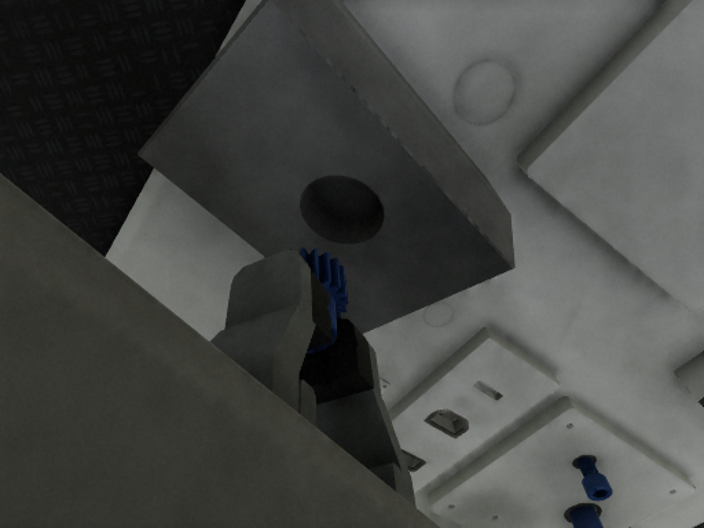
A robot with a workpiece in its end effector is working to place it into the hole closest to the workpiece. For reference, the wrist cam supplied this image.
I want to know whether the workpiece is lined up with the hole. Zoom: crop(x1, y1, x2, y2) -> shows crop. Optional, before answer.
crop(230, 160, 450, 380)
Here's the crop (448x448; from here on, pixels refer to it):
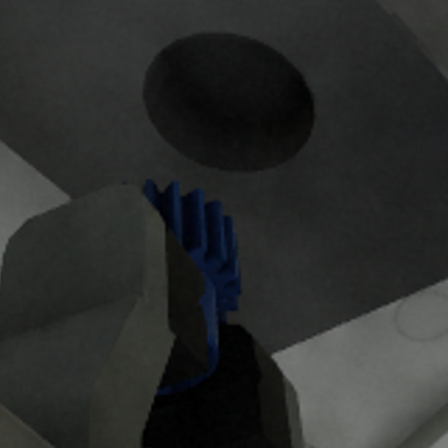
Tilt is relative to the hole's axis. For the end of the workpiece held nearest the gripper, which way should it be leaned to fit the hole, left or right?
left
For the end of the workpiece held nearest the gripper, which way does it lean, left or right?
right
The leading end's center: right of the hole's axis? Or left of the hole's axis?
left
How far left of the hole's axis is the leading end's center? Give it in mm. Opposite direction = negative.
3.6
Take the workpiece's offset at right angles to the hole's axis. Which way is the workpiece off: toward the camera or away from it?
Away from the camera, 10.5 mm.
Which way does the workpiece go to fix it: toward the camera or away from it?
Toward the camera, 10.5 mm.
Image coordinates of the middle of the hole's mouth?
[227, 106]
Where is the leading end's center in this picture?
[154, 238]
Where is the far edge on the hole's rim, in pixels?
[206, 166]
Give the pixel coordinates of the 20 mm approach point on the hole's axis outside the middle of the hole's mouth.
[195, 203]
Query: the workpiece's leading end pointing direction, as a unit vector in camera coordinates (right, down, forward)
[-0.08, -0.72, 0.69]
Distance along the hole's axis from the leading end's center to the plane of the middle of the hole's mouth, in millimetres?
18.6 mm
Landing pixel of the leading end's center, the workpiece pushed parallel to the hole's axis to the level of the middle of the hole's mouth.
[186, 149]
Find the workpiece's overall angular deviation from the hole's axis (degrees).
15 degrees
